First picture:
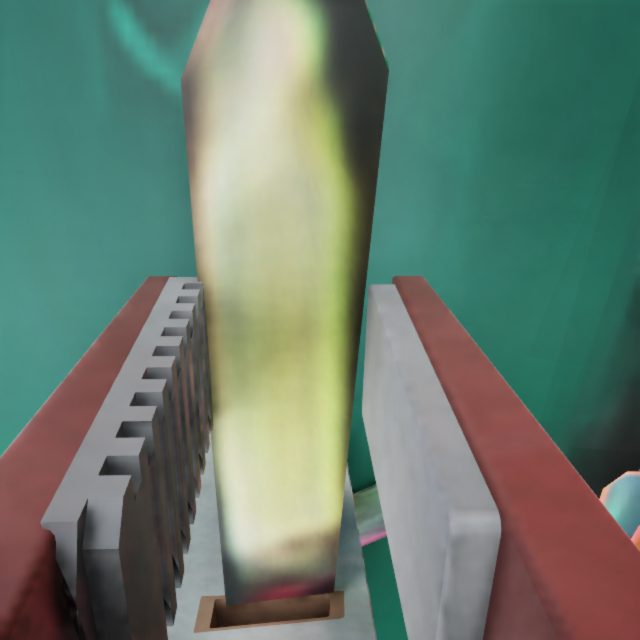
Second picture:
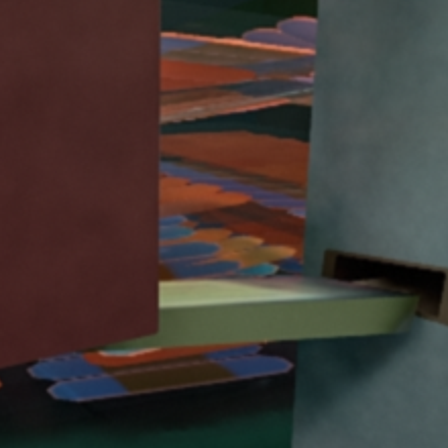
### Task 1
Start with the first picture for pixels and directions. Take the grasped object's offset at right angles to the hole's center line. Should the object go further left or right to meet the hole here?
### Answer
left
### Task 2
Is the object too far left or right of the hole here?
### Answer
right
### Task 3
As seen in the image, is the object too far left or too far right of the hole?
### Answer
Too far right
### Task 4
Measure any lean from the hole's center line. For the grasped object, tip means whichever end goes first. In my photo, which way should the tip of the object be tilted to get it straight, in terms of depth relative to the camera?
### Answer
Toward the camera
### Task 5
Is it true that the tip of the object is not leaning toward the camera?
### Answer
Yes
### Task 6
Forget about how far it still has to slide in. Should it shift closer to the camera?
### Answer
Yes
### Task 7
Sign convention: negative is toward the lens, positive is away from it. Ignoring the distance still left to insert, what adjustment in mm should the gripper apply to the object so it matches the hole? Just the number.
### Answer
-3
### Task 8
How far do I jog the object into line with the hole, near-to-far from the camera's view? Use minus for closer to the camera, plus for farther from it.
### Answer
-3 mm
